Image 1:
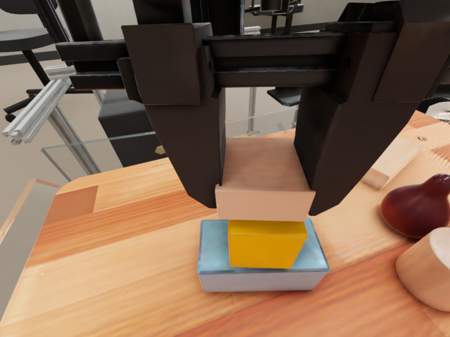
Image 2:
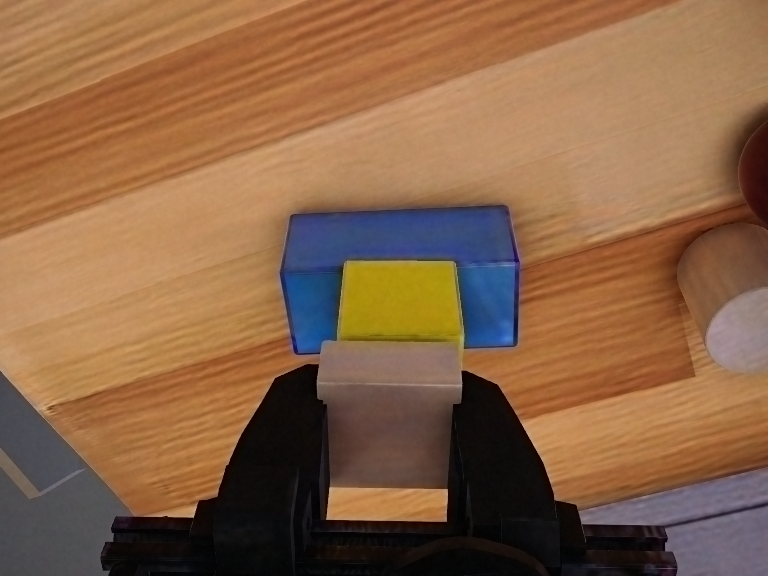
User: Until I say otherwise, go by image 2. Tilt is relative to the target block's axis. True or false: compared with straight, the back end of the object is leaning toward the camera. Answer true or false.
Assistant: true
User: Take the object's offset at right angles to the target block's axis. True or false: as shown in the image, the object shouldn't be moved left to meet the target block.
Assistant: True
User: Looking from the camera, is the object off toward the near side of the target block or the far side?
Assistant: Near side
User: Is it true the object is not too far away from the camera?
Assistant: Yes
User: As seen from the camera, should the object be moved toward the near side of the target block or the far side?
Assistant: far
